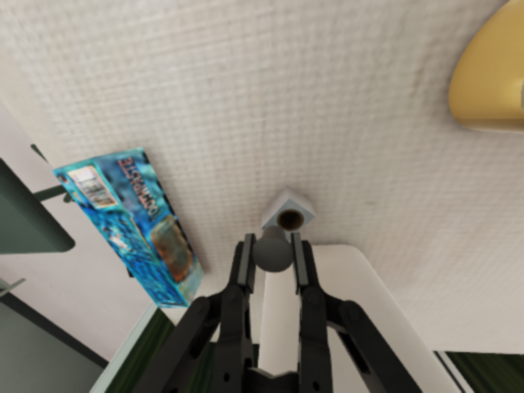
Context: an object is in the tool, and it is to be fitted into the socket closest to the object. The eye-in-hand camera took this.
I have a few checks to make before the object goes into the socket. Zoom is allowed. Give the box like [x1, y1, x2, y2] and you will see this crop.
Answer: [240, 160, 350, 270]
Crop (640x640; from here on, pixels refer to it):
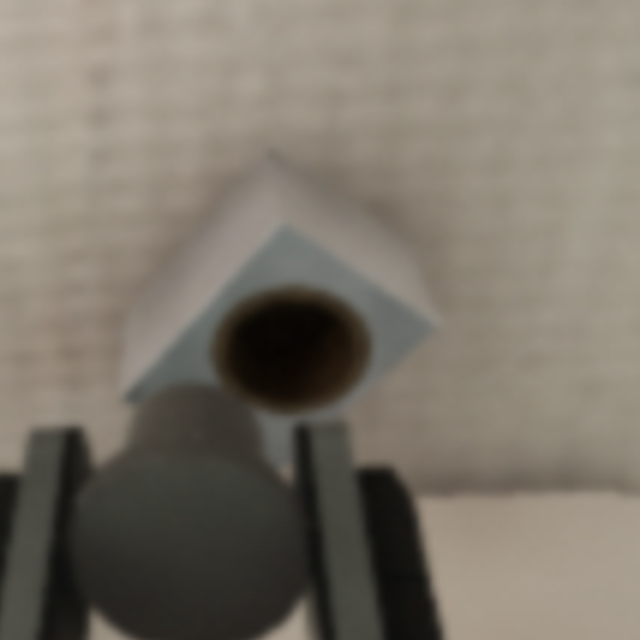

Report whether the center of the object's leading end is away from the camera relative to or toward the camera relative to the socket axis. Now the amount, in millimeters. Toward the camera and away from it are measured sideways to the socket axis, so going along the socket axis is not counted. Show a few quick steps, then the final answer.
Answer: Leading end at (194, 438), socket at (290, 352)
Gap along the axis ≈ 27.2 mm
Pushed straight in, it lands at (195, 336)
Its miss has a component of 21.6 px toward the camera
Scale that way ≈ 4.53 px/mm
Offset = 21.6 / 4.53 = 4.8 mm
Answer: toward, 4.8 mm

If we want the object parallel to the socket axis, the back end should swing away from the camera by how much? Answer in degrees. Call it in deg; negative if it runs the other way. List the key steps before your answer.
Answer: If it were straight, the object would be seen about 41° from end-on
It's seen about 33° from end-on
Its back end leans 41 - 33 = 8° toward the camera, so its leading end points away from the camera
Answer: 8
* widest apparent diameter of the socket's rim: 130 px
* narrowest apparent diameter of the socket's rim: 103 px
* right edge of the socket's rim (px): (355, 349)
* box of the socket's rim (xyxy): [226, 299, 355, 403]
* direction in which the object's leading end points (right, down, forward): [0.10, -0.32, 0.94]
